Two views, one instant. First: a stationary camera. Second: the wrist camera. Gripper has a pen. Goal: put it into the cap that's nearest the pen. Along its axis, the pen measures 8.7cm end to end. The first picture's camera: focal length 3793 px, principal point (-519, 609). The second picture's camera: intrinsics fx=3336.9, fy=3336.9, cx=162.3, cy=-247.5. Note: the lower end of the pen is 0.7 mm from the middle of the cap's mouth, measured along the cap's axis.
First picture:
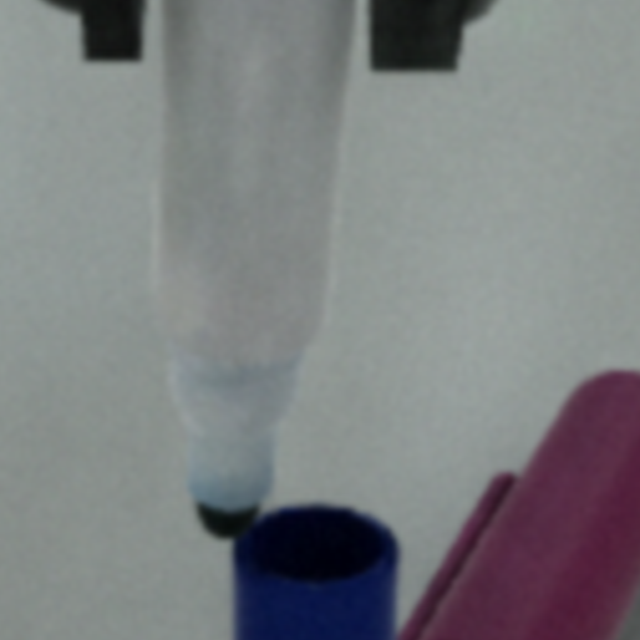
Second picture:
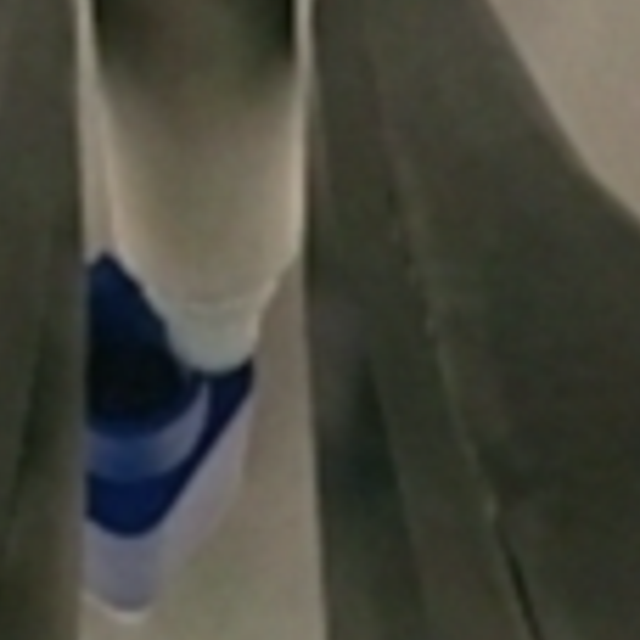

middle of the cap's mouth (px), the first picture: (315, 545)
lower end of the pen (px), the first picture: (226, 532)
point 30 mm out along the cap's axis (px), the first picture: (319, 43)
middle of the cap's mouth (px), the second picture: (126, 354)
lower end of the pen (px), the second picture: (215, 357)
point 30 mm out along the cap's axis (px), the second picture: (127, 182)
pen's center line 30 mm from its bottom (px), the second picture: (198, 79)
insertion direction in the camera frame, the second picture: [-0.01, 0.42, 0.91]
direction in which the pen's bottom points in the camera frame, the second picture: [0.04, 0.57, 0.82]
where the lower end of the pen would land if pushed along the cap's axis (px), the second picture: (215, 360)
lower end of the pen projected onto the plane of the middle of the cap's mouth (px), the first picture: (226, 542)
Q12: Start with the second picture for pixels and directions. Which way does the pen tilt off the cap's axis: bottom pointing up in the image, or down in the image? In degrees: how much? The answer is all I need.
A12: down, 10°
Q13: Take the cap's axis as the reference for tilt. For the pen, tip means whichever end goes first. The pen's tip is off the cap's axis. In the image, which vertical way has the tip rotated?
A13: Down
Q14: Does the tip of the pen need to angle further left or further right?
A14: Further left
